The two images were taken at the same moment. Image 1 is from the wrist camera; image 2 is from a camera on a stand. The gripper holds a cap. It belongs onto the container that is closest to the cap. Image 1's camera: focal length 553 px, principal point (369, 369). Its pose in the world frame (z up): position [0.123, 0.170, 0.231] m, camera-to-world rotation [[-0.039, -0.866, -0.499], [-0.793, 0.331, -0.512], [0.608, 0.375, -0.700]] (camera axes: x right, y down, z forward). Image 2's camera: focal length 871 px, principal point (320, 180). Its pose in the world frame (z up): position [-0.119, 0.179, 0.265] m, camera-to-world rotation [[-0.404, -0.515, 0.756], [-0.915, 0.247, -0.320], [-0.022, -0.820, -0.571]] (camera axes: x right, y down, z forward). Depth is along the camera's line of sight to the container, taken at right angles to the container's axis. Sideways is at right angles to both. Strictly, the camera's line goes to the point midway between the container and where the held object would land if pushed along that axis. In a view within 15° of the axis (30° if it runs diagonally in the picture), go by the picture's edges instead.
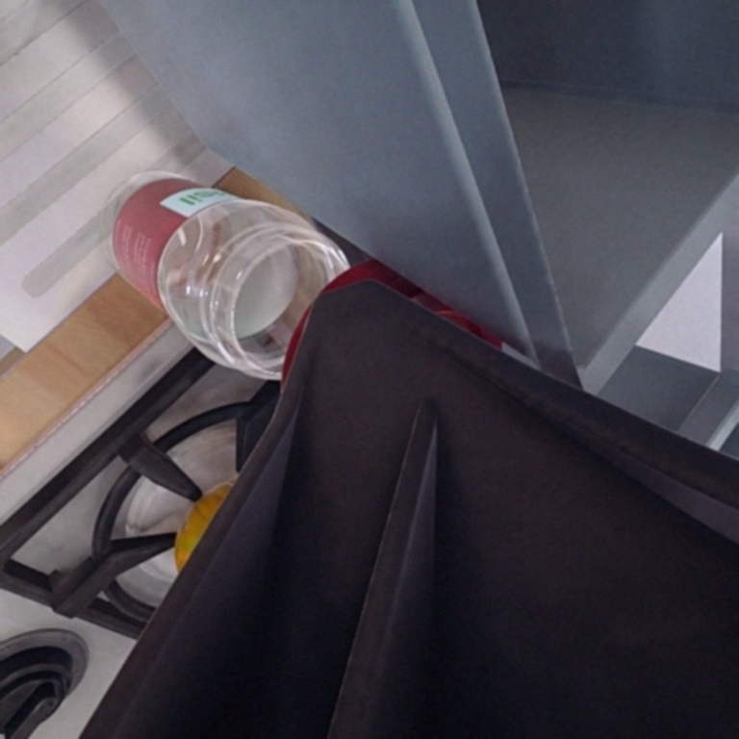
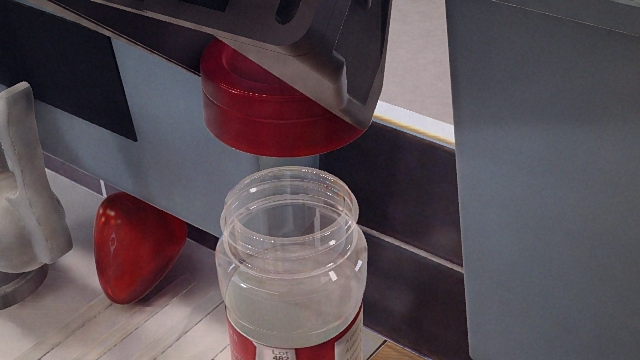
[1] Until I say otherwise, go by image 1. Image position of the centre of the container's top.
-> (295, 311)
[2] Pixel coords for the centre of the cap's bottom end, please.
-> (372, 360)
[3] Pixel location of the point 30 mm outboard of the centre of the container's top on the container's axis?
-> (369, 354)
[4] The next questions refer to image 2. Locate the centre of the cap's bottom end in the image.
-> (288, 111)
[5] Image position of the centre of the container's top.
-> (288, 201)
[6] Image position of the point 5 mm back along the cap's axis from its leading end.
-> (288, 95)
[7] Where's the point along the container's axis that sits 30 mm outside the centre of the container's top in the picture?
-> (283, 110)
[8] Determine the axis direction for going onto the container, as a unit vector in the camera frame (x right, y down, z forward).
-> [0.02, 0.82, 0.57]
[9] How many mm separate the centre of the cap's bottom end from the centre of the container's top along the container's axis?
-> 30.1 mm
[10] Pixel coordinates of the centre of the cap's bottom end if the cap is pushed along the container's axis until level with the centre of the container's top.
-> (293, 203)
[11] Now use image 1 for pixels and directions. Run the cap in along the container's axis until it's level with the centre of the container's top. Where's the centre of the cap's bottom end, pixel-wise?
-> (298, 316)
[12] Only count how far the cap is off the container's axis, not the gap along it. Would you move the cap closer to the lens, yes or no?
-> Yes
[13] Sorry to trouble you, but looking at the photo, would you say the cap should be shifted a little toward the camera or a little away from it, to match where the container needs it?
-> toward
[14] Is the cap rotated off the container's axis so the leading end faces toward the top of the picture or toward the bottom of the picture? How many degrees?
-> 0.0°
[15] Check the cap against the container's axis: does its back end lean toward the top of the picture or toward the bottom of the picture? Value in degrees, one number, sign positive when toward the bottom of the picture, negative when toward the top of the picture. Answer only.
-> 0.0
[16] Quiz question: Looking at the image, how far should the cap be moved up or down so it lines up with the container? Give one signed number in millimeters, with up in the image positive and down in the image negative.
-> +0.7 mm
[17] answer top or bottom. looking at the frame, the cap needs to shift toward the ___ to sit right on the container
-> top
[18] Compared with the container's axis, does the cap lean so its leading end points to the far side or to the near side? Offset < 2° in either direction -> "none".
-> none
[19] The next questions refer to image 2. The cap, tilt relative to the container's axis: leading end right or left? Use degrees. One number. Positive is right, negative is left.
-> -0.7
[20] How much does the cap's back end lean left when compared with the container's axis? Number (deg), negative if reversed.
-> -0.7
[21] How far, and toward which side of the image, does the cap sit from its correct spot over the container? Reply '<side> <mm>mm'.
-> right 1.3mm
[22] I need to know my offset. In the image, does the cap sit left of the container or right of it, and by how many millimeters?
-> Right of it, 1.3 mm
